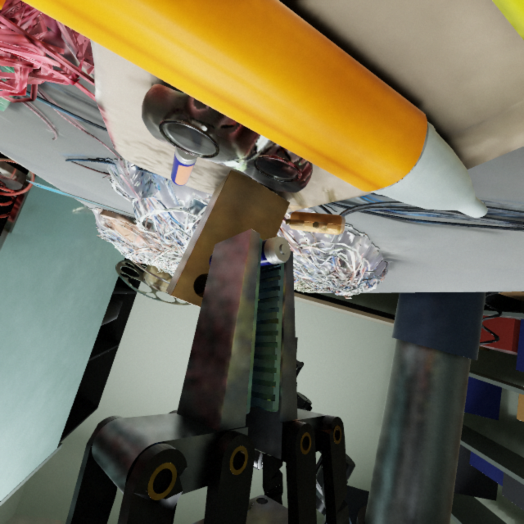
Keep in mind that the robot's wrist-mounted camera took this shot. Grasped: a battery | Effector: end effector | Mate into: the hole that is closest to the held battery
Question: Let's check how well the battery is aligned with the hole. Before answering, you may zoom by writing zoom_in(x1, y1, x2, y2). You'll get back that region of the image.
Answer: zoom_in(160, 190, 270, 300)
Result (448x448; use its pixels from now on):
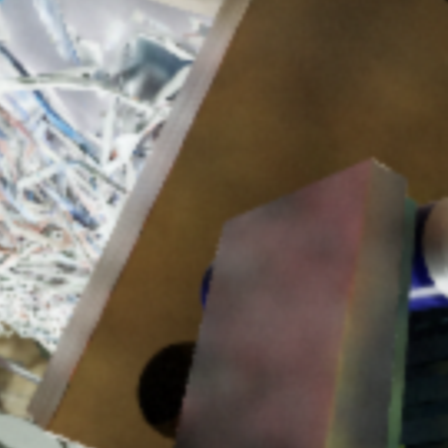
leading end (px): (233, 295)
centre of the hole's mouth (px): (187, 391)
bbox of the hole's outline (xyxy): [137, 341, 236, 441]
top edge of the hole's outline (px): (188, 341)
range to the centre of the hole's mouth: 13.5 cm
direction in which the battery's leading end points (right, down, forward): [-0.70, 0.12, 0.71]
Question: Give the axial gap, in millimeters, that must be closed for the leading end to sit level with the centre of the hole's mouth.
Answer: Unclear when looking along the axis: probably 0 to 12 mm. A look from the side would settle it.
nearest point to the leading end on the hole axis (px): (198, 393)
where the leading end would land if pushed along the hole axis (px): (221, 297)
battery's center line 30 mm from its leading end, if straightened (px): (307, 283)
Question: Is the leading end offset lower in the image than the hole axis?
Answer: no
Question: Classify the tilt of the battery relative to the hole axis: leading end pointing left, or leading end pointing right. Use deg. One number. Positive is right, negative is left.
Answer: -21
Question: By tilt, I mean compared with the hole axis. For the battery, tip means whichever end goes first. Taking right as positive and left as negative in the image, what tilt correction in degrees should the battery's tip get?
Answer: 21°
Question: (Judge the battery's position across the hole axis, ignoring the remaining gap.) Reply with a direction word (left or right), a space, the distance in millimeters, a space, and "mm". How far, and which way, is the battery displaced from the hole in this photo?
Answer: right 4 mm
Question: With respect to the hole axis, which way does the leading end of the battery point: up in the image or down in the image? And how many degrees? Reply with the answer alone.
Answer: down, 5 degrees
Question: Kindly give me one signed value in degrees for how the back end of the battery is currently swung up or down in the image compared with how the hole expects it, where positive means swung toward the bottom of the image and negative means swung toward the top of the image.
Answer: -5°
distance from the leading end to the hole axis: 13 mm
